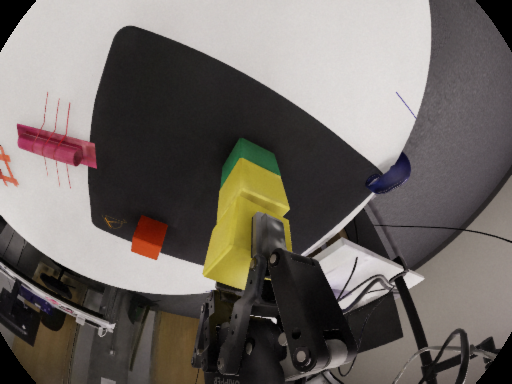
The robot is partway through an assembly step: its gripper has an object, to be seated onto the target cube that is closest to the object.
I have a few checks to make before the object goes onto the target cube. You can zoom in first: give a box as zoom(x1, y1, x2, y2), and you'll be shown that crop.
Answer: zoom(160, 140, 310, 290)
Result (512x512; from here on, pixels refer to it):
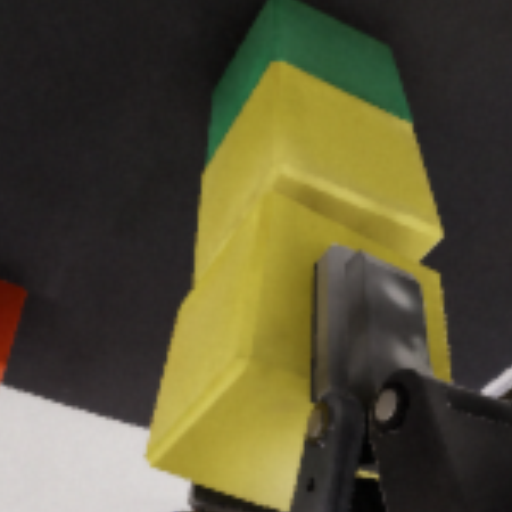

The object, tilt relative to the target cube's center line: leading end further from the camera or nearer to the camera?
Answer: further

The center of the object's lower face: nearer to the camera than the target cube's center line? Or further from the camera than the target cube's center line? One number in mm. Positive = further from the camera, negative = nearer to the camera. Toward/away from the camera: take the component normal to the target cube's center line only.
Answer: 2.3

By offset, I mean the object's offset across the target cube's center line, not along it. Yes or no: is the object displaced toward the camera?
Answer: No

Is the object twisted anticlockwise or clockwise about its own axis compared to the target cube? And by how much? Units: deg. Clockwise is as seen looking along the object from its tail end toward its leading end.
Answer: clockwise, 1 degree

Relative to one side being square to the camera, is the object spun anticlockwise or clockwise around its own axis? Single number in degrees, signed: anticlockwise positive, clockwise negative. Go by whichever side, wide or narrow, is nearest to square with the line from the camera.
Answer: -28

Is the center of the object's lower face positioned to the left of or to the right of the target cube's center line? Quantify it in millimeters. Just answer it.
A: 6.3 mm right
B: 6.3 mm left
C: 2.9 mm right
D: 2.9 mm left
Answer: D

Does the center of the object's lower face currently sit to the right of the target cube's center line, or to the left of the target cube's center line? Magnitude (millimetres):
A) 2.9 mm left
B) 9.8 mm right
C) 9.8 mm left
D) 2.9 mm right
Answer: A

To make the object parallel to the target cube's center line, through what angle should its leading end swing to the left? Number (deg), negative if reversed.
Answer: 6

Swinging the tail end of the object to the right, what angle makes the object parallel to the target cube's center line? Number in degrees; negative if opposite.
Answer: 6

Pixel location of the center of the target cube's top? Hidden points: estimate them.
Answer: [315, 267]

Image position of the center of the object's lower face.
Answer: [306, 289]

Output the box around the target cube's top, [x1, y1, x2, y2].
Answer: [191, 168, 446, 341]

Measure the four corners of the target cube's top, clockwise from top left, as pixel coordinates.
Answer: [278, 168], [446, 238], [344, 341], [191, 292]

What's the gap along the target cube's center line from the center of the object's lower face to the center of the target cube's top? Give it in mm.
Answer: 5.6 mm

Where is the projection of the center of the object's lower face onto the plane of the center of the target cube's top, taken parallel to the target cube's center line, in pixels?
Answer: [305, 273]

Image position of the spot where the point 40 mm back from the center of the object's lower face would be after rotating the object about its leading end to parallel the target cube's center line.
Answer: [315, 428]
